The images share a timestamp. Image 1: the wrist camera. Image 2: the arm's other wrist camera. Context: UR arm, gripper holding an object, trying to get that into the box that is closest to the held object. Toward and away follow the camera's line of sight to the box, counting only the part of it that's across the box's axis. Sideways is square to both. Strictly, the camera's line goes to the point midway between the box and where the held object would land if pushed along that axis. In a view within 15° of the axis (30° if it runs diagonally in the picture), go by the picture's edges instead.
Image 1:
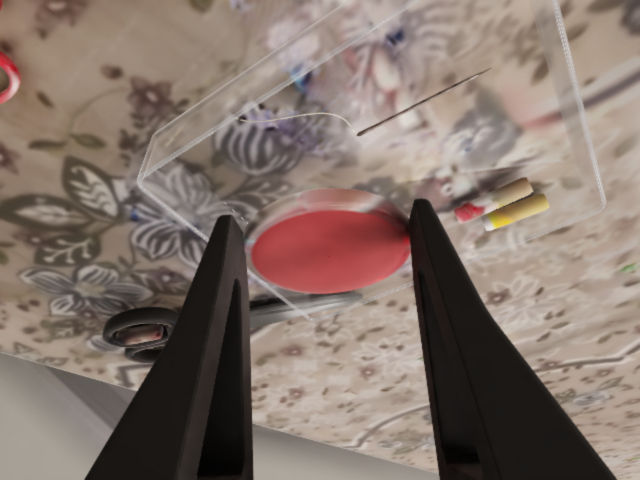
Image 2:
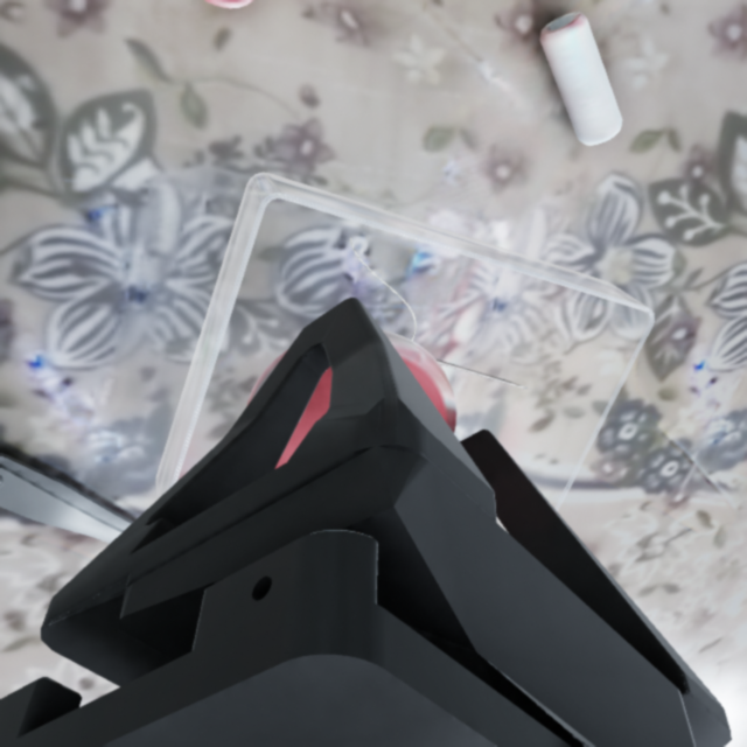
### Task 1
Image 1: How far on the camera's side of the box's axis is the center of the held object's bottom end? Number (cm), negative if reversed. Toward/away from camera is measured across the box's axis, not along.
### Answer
-0.81
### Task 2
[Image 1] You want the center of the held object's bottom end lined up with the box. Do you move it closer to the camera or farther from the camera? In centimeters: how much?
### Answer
Closer, 0.81 cm
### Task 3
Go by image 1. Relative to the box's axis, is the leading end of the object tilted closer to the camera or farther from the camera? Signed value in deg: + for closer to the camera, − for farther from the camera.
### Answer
+9
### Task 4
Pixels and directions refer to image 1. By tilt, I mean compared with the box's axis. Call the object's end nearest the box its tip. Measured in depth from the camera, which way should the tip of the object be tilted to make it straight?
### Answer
Away from the camera
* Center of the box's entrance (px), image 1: (383, 196)
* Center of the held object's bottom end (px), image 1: (327, 239)
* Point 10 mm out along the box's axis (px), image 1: (388, 222)
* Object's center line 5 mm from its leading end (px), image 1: (328, 254)
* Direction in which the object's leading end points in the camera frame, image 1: [-0.06, -0.83, 0.55]
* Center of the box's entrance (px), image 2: (415, 419)
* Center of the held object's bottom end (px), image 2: (350, 417)
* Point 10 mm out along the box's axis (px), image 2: (429, 439)
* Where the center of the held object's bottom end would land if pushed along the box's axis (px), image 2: (344, 405)
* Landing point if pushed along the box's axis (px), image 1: (326, 224)
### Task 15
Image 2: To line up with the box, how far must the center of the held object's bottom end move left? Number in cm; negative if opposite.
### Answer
-1.30
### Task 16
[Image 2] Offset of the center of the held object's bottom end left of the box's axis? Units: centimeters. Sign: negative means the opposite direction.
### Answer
+1.30
